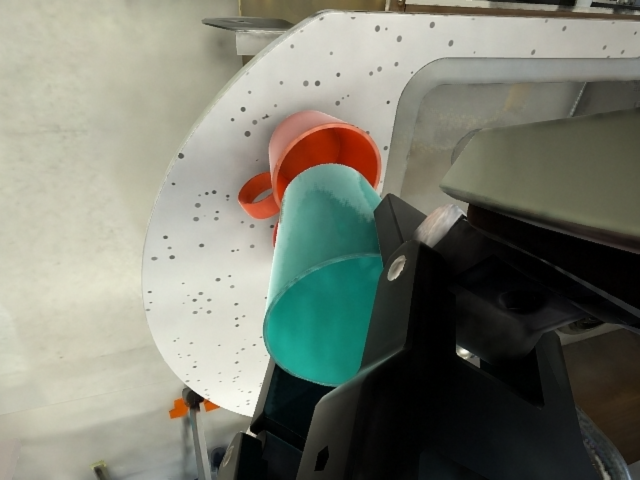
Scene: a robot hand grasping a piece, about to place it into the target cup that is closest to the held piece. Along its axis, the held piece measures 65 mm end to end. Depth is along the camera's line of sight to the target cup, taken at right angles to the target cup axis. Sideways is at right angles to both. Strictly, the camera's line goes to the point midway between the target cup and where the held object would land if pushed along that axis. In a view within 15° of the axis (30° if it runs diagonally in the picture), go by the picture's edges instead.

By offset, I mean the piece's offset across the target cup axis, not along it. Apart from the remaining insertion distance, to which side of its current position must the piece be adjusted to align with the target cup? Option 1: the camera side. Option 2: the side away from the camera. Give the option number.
2
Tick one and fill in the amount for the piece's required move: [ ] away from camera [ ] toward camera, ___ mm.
Away from camera, 16.9 mm
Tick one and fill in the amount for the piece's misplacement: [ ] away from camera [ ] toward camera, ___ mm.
Toward camera, 16.9 mm
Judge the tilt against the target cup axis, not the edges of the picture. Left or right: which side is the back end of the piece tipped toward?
Left
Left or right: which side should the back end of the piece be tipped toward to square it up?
Right
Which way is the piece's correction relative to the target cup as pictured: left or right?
Right
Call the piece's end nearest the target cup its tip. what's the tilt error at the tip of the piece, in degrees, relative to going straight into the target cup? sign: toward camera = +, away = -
-9°
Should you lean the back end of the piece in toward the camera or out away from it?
away
